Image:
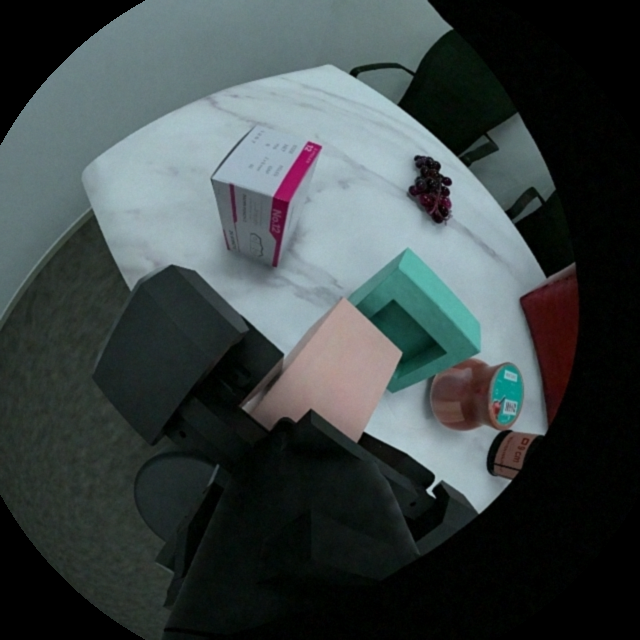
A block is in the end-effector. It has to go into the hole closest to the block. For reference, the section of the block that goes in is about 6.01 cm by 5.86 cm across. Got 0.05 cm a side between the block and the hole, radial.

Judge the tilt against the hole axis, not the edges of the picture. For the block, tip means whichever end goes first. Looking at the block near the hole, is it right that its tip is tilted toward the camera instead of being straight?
Yes

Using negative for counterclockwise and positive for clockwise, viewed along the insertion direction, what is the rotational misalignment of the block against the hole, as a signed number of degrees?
+2°

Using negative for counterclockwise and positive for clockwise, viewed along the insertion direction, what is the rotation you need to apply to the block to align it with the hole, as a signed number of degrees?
-2°

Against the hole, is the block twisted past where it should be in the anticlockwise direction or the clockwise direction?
clockwise

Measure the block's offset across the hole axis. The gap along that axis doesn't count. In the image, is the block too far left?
Yes

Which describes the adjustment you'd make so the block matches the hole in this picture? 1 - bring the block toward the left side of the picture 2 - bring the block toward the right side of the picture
2

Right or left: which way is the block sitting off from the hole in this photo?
left

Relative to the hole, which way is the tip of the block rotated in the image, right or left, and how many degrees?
Right, 3 degrees

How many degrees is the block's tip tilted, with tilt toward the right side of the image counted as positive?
3°
